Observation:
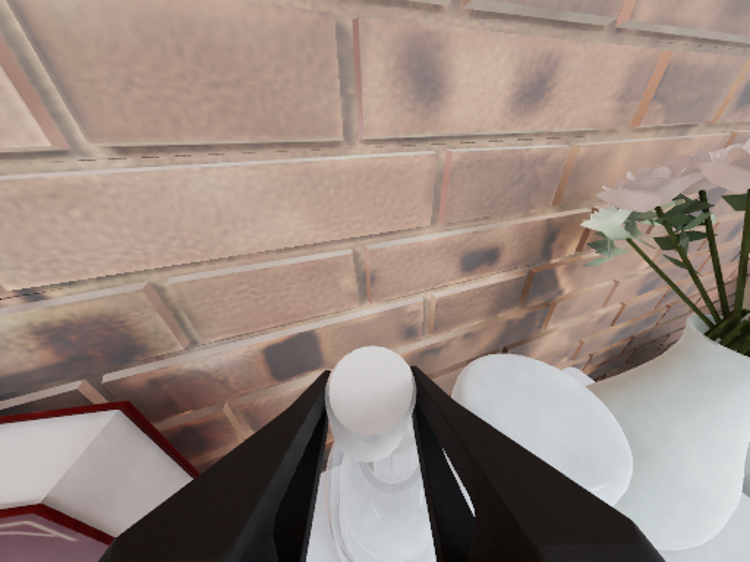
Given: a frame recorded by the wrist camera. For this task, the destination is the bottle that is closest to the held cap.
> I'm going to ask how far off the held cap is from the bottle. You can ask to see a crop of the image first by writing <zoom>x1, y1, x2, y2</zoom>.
<zoom>260, 300, 460, 500</zoom>
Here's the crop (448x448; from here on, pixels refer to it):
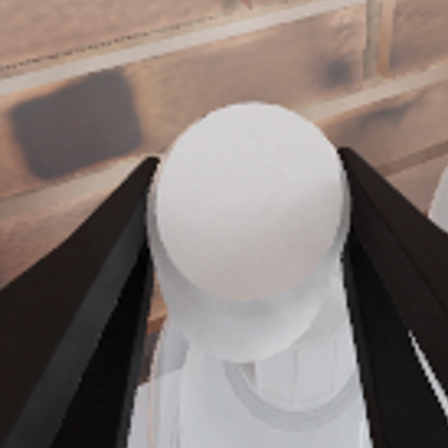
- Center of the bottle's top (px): (294, 264)
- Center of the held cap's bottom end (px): (246, 250)
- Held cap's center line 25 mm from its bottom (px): (249, 200)
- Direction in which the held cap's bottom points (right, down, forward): [-0.03, 0.74, 0.67]
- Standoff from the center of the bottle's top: 6 mm
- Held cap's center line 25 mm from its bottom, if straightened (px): (239, 175)
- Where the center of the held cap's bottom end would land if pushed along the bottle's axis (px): (247, 265)
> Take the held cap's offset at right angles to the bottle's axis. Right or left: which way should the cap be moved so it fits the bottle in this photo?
right
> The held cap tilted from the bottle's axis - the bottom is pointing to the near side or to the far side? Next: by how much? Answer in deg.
Far side, 11.3°
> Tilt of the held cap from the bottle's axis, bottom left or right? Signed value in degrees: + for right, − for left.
-3.8
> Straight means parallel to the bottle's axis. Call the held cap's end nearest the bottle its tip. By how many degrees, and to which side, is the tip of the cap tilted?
3.8° to the left
